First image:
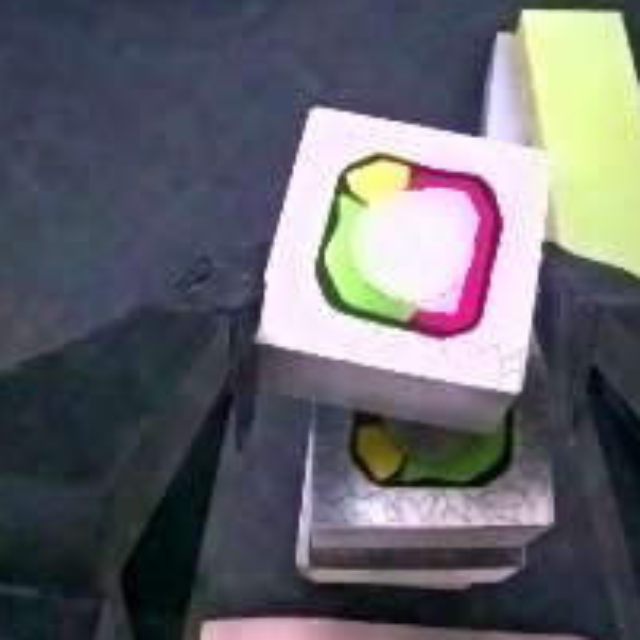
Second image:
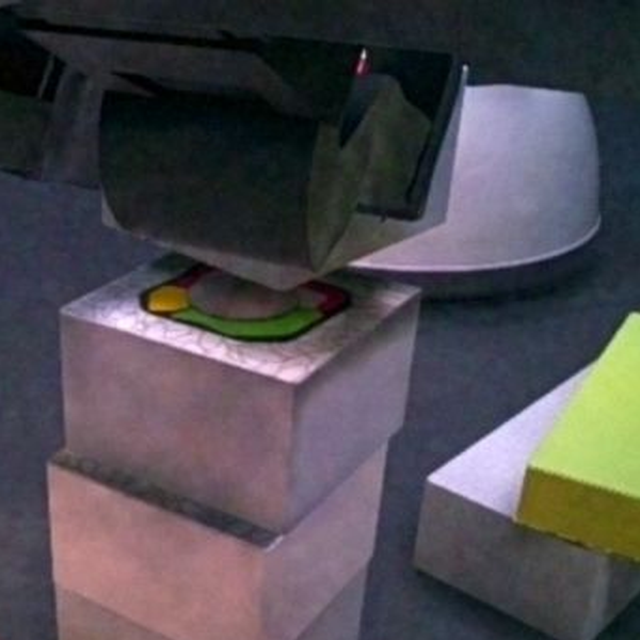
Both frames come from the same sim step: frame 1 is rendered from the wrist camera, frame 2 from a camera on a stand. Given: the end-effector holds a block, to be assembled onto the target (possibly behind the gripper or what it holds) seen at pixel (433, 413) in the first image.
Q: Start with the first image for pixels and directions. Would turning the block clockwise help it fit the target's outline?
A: No.

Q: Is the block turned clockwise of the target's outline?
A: Yes.

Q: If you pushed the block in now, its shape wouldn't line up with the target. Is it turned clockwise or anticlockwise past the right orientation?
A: It's turned clockwise past it.

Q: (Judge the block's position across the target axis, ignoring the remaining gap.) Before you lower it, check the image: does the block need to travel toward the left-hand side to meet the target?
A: No

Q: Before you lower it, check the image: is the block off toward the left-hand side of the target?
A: Yes

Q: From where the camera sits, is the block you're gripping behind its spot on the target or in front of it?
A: Behind

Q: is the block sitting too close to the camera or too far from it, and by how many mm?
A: too far from the camera, 15.2 mm
